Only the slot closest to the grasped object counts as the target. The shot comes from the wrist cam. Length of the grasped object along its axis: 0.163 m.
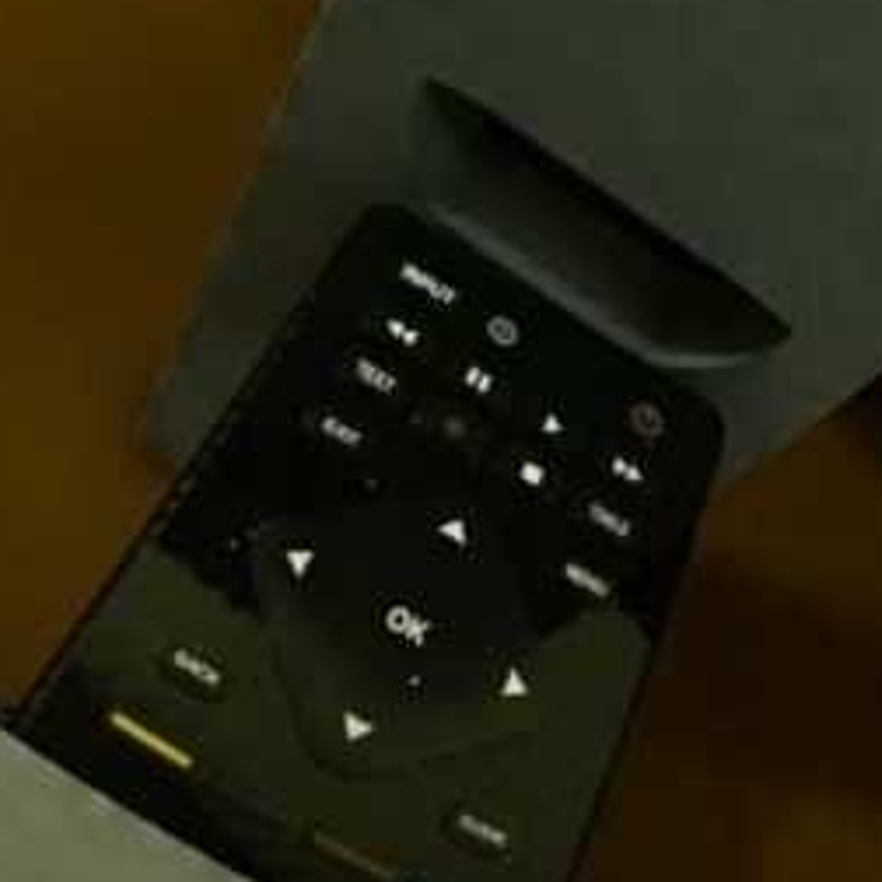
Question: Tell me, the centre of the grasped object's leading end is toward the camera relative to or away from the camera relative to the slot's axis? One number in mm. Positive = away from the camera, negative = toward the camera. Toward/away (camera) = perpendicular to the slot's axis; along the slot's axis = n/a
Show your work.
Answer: Leading end at (527, 340), slot at (577, 247)
Gap along the axis ≈ 6.7 mm
Pushed straight in, it lands at (547, 307)
Its miss has a component of 66.7 px away from the camera
Scale that way ≈ 4.91 px/mm
Offset = 66.7 / 4.91 = 13.6 mm
=> 13.6
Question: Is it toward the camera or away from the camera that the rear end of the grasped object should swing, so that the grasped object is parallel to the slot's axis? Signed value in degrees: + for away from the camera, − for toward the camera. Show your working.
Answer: If it were straight, the grasped object would be seen about 53° from end-on
It's seen about 49° from end-on
Its rear end leans 53 - 49 = 4° toward the camera, so its leading end points away from the camera
=> 4
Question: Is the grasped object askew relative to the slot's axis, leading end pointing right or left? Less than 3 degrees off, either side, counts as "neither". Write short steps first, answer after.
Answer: Leading end at (527, 340)
50 mm back along its center line: (373, 649)
If it were straight, that would be at (338, 645)
The difference has a component of 31.5 px right
At about 9.19 px/mm, that's 31.5 / 9.19 = 3.4 mm
Its rear end leans asin(3.4 / 50) = 4° that way, so its leading end points left
=> Left
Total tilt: 6 degrees
